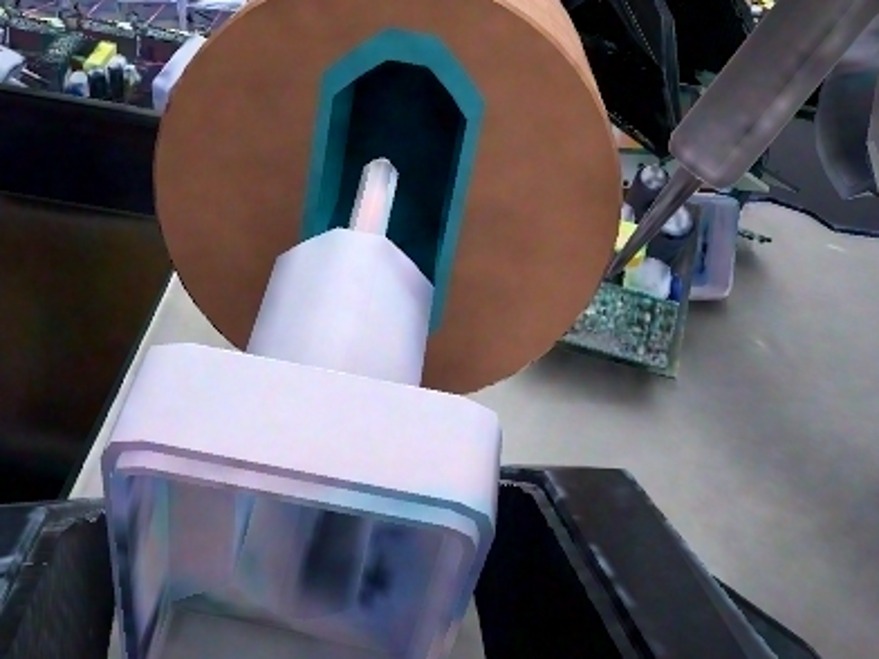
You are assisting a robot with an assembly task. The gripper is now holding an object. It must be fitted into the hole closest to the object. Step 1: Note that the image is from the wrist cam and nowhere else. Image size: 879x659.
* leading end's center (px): (372, 226)
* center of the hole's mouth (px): (383, 206)
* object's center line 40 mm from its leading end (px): (300, 536)
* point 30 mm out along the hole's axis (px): (352, 327)
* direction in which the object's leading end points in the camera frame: [0.13, -0.65, 0.75]
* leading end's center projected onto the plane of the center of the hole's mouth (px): (377, 207)
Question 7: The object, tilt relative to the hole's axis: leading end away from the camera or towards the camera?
towards
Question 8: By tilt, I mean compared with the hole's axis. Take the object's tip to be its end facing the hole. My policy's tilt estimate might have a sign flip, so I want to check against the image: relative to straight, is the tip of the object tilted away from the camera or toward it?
The tip is tilted toward the camera.
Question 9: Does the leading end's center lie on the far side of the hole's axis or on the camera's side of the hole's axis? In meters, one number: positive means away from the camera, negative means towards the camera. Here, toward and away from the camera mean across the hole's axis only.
0.0004
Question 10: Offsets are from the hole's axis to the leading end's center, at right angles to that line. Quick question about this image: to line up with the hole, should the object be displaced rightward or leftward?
It should be displaced rightward.
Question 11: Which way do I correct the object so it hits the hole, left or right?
right
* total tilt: 20 degrees
